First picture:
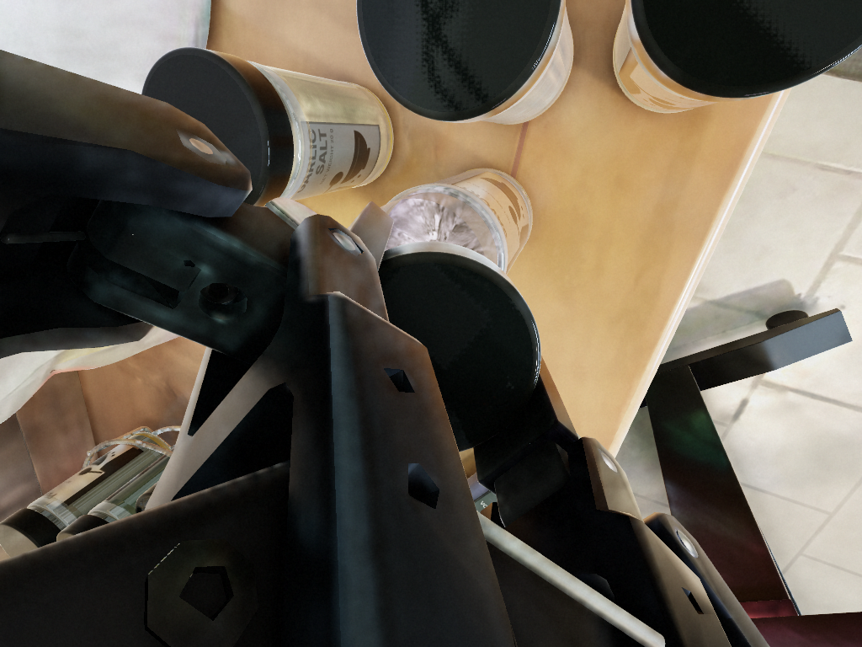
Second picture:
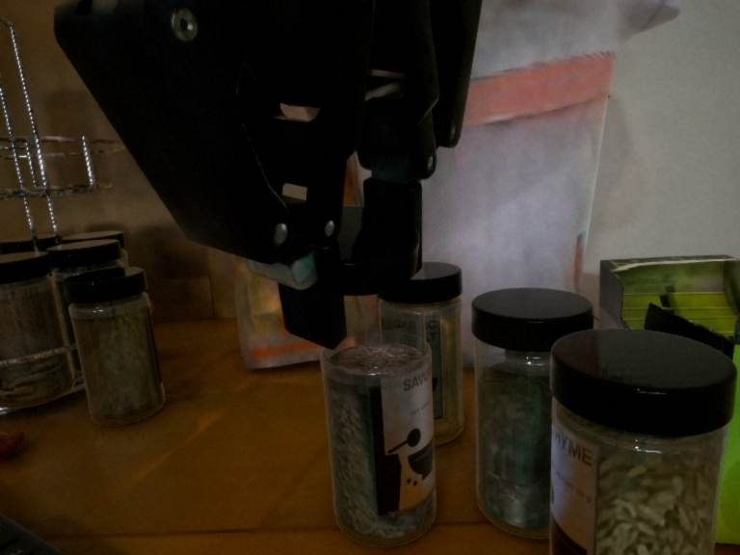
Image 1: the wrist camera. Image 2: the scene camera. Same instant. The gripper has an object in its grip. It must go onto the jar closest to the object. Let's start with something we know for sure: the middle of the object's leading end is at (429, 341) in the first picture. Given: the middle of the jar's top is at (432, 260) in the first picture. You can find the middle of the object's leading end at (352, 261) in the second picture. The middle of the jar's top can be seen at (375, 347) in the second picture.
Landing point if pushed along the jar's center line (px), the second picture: (359, 361)

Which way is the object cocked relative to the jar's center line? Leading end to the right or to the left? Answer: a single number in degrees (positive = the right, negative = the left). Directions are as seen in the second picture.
-6
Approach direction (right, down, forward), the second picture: [0.06, 0.97, 0.22]
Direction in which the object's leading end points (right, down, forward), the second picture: [-0.05, 0.85, 0.52]

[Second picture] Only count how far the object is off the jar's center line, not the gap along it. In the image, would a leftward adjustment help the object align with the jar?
No
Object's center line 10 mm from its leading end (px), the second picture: (353, 236)

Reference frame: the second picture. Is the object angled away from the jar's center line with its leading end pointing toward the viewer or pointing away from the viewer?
Away
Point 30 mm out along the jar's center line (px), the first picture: (392, 292)

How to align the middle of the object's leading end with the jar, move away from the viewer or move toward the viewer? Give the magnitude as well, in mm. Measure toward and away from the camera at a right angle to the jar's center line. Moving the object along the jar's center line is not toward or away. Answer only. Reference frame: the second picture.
Away, 12.8 mm

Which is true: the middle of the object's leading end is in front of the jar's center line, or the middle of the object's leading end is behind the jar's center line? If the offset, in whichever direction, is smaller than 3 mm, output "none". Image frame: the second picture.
In front
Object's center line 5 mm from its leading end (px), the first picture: (429, 350)
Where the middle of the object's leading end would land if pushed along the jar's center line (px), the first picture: (469, 289)

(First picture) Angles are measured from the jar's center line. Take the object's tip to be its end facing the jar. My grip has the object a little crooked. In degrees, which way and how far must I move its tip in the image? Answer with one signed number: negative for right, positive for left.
-19°

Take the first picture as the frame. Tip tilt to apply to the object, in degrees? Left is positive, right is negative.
-19°
